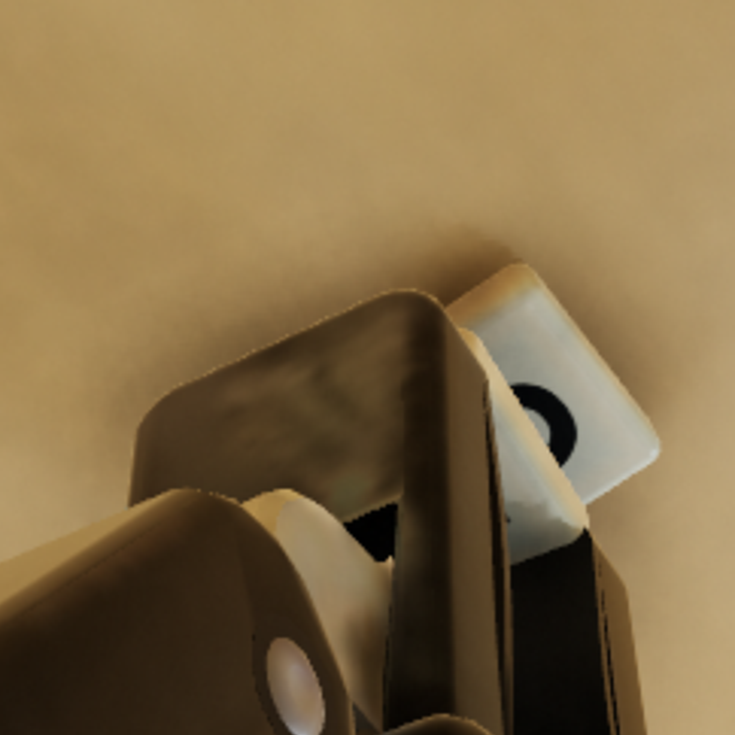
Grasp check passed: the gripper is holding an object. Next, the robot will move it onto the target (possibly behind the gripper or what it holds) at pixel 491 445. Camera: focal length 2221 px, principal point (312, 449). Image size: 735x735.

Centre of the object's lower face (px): (403, 465)
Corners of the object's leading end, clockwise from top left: (207, 414), (469, 314), (595, 514), (345, 599)
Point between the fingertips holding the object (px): (391, 487)
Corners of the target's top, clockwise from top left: (304, 433), (535, 278), (672, 457), (452, 598)
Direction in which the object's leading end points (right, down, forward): [0.06, -0.67, 0.74]
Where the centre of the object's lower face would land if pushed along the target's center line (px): (384, 406)

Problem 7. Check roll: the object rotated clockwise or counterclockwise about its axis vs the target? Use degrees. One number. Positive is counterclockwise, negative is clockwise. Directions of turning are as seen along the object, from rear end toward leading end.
-6

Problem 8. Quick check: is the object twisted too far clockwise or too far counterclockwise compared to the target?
clockwise

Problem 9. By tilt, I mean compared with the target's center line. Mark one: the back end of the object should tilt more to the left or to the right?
right

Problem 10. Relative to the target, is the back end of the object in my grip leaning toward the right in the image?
No

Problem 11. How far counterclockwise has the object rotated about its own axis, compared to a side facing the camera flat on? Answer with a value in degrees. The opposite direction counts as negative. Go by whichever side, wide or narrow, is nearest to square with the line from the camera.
30

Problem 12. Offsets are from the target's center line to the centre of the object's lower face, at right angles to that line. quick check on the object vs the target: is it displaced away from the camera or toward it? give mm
toward the camera, 6.2 mm

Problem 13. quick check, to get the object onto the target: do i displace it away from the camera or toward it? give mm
away from the camera, 6.2 mm

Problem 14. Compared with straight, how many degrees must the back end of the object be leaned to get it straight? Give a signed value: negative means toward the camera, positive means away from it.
-4°
